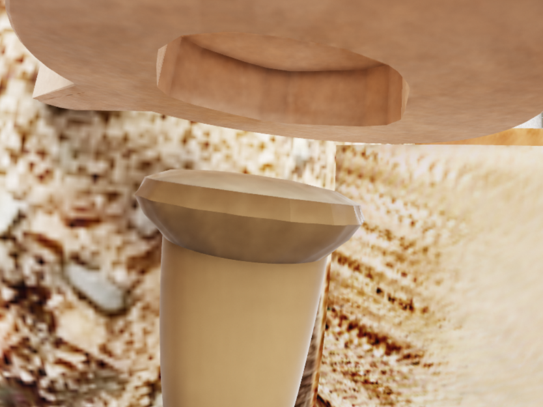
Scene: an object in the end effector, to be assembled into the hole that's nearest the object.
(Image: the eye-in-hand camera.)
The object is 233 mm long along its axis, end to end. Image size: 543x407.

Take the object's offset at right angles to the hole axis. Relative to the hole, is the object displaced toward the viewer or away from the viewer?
Away from the viewer
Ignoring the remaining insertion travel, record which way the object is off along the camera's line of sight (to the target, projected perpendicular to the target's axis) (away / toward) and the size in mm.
Away, 4.1 mm
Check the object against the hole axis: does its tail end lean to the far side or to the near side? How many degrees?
Near side, 1 degree
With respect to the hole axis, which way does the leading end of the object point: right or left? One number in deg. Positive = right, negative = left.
0
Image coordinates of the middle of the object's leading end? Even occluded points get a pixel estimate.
[254, 174]
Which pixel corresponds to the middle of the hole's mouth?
[280, 97]
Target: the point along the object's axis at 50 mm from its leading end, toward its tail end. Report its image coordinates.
[230, 375]
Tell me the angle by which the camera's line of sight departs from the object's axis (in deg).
87 degrees
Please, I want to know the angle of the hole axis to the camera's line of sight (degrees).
74 degrees
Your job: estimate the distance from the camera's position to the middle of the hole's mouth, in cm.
6.5 cm
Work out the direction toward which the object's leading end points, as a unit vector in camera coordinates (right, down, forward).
[0.13, -0.99, 0.08]
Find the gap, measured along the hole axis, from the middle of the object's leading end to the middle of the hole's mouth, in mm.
16.7 mm
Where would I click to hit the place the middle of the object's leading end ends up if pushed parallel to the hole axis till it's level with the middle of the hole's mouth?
[264, 100]
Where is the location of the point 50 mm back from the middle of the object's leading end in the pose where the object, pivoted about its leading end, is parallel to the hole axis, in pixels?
[230, 372]
